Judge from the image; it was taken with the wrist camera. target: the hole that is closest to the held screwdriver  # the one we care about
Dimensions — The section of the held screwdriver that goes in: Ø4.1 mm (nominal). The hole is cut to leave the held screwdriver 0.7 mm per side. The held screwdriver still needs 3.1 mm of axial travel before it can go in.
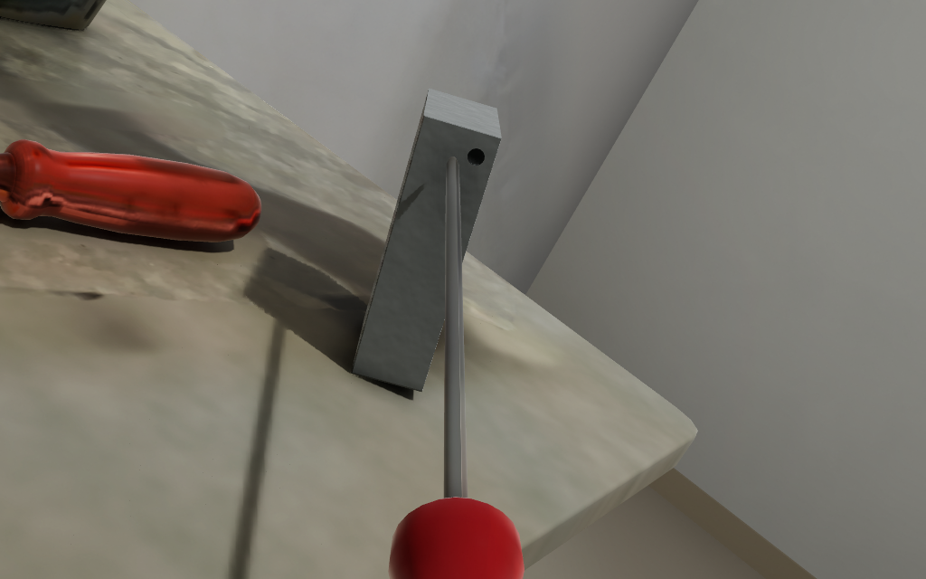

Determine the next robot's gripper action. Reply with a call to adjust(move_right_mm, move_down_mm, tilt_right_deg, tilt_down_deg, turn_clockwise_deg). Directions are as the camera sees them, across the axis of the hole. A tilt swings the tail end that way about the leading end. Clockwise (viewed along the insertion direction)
adjust(7.3, 0.5, -1, -8, 0)
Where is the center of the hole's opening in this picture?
(476, 157)
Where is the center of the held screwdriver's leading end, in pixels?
(452, 157)
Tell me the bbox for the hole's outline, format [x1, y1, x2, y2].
[467, 148, 484, 165]
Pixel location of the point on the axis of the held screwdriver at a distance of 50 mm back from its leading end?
(452, 228)
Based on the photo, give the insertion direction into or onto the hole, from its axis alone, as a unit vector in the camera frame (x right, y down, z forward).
[0.00, -0.36, 0.93]
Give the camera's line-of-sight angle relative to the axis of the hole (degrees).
13.7 deg
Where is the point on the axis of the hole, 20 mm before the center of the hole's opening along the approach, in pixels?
(476, 173)
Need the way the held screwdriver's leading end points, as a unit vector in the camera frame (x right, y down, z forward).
[-0.01, -0.49, 0.87]
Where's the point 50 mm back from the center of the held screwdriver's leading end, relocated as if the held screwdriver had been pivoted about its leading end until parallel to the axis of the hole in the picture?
(450, 204)
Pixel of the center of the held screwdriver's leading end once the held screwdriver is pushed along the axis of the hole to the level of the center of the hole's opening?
(452, 155)
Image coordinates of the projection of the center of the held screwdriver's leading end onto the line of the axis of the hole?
(476, 159)
